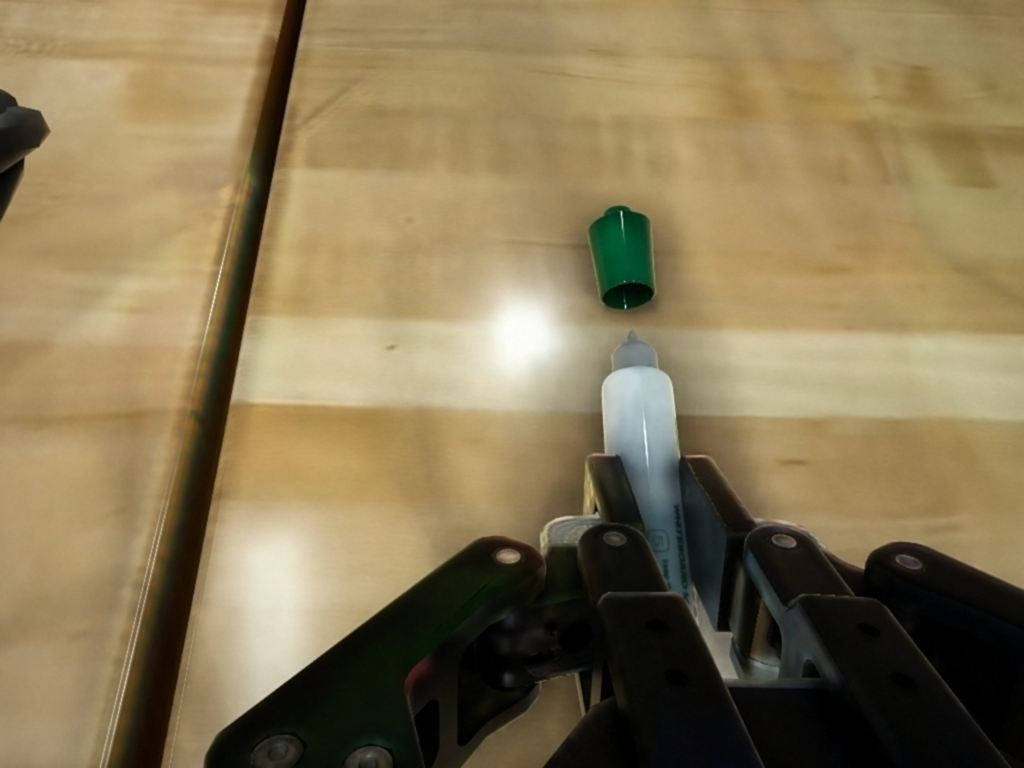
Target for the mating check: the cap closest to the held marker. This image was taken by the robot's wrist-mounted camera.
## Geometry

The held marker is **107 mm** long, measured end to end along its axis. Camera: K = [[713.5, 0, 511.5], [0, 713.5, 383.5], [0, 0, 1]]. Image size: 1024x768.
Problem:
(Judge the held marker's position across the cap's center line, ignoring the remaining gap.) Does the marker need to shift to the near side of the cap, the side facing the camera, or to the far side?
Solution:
far
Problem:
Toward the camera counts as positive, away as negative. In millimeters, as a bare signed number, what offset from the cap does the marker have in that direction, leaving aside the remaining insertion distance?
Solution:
2.2
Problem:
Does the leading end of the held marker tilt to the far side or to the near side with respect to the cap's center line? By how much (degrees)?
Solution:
far side, 5.7 degrees
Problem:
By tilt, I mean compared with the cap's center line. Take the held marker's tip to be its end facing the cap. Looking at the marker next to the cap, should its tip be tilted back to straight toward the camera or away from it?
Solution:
Its tip should be tilted back toward the camera.
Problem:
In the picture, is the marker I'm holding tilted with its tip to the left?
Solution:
No
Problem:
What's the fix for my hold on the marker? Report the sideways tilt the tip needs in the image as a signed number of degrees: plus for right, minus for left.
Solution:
-2.2°
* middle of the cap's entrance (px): [627, 296]
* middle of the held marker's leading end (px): [632, 331]
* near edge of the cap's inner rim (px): [626, 283]
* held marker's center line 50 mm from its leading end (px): [646, 514]
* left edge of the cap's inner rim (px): [602, 299]
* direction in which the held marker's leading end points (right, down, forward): [0.01, -0.88, 0.48]
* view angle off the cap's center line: 60.3 degrees
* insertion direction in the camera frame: [-0.05, -0.92, 0.40]
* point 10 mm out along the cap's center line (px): [632, 328]
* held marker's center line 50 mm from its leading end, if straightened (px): [656, 519]
